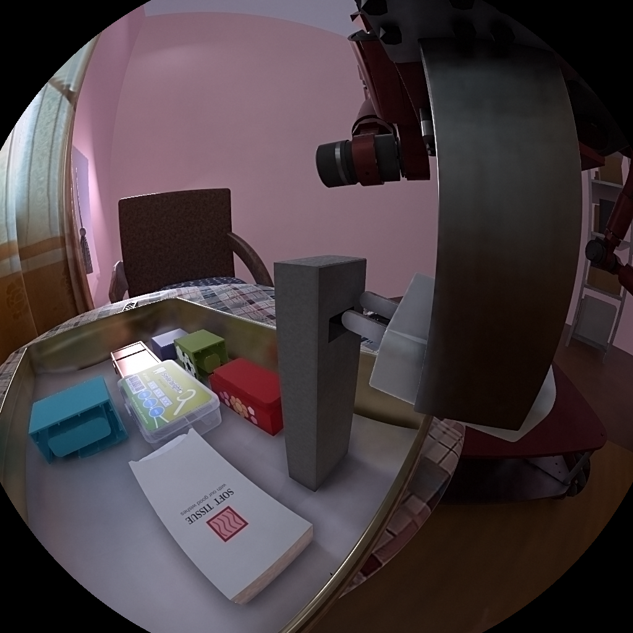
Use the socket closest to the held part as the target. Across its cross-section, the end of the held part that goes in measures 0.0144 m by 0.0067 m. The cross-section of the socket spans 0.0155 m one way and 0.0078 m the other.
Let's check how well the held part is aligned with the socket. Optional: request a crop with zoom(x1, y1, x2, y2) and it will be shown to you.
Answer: zoom(300, 230, 450, 380)
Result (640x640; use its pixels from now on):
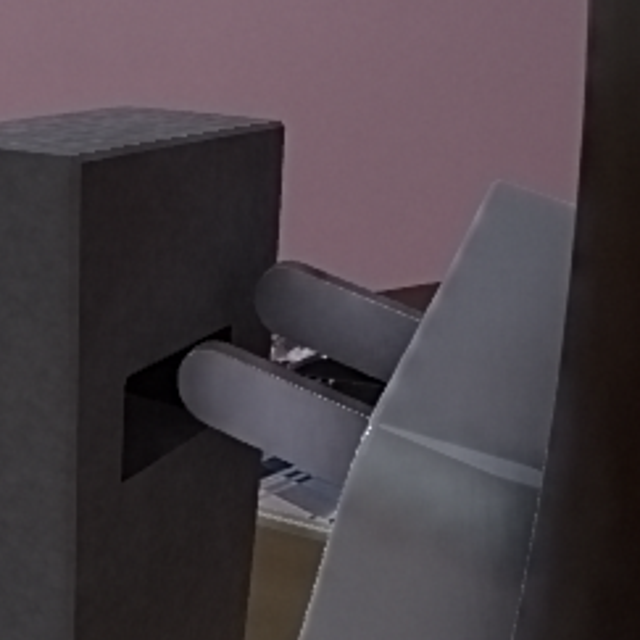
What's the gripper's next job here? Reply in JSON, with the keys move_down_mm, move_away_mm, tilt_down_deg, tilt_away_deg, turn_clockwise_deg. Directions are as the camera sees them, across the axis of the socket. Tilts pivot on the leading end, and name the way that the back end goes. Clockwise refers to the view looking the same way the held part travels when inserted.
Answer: {"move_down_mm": 5.8, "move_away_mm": 0.5, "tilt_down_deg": -7, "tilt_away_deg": -10, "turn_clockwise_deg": 14}
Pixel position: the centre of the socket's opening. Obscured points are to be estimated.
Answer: (180, 398)
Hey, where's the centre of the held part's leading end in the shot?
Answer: (219, 326)
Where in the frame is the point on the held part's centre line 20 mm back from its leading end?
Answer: (481, 423)
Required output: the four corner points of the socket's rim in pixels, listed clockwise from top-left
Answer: (124, 377), (232, 323), (226, 416), (121, 483)
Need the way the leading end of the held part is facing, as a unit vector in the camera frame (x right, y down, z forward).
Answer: [-0.85, -0.34, 0.39]
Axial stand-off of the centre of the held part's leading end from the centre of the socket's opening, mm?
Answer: 2.0 mm
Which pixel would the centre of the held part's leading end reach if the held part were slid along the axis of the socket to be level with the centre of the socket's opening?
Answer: (195, 321)
